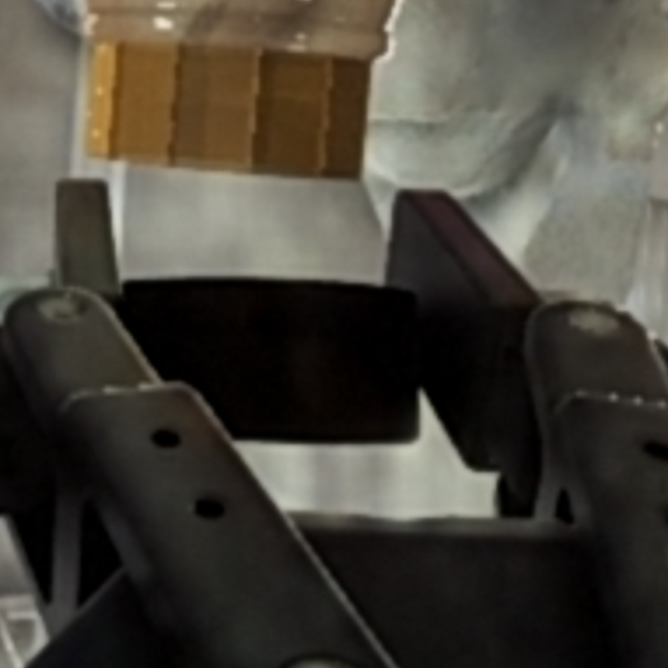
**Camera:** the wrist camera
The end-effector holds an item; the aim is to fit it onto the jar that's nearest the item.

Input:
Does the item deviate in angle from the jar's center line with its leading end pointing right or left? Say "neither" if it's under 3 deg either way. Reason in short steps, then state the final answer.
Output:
Leading end at (250, 292)
10 mm back along its center line: (250, 365)
If it were straight, that would be at (244, 363)
The difference has a component of 6.0 px right
At about 7.34 px/mm, that's 6.0 / 7.34 = 0.8 mm
Its rear end leans asin(0.8 / 10) = 5° that way, so its leading end points left
=> left

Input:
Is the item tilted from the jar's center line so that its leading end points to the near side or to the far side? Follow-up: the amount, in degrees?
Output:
far side, 13 deg

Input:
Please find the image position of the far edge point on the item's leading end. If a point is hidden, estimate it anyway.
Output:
(250, 305)

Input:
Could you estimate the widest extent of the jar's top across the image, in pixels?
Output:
276 px

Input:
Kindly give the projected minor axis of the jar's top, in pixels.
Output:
10 px

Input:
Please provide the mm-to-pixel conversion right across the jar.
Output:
7.2

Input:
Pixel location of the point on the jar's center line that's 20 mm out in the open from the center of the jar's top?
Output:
(211, 307)

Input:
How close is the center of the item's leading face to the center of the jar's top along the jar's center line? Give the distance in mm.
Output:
17.3 mm

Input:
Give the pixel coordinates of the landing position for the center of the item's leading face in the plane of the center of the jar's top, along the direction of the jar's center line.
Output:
(260, 169)
